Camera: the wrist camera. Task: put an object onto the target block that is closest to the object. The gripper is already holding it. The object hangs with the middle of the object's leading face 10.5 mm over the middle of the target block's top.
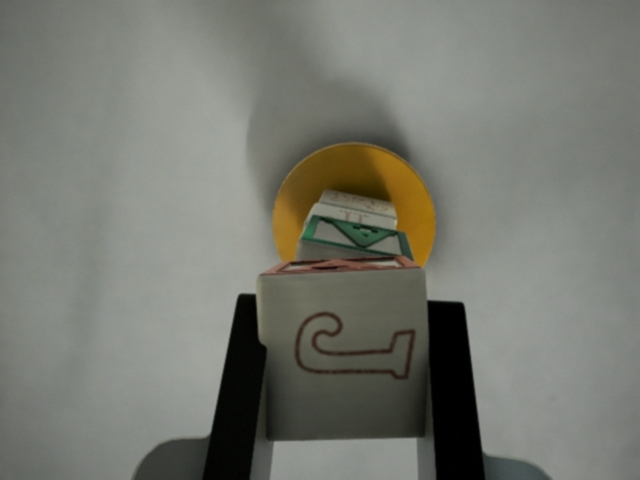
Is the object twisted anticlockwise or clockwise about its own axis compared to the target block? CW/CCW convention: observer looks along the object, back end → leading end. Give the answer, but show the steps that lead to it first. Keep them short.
Across its leading end, its midline runs from [282, 324] to [410, 319]
Matched to the target block, that would run from [283, 309] to [408, 335]
So it's rolled about 14° anticlockwise
So: Anticlockwise
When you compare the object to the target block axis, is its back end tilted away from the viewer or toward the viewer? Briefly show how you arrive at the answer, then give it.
If it were straight, the object would be seen about 25° from end-on
It's seen about 12° from end-on
Its back end leans 25 - 12 = 13° toward the viewer, so its leading end points away from the viewer
So: Toward
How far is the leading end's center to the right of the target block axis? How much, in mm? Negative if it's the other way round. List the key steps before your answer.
Leading end at [345, 322], target block at [345, 305]
Gap along the axis ≈ 10.5 mm
Pushed straight on, it lands at [347, 304]
Its miss has a component of 1.8 px to the right
Scale that way ≈ 3.9 px/mm
Offset = 1.8 / 3.9 = 0.5 mm
So: +0.5
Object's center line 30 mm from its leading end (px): [343, 356]
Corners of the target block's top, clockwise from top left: [297, 238], [417, 261], [391, 369], [279, 346]
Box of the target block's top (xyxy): [279, 238, 417, 369]
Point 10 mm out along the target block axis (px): [343, 322]
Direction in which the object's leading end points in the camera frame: [0.06, -0.04, 1.00]
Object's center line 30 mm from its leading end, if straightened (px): [338, 393]
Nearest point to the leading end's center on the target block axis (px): [343, 322]
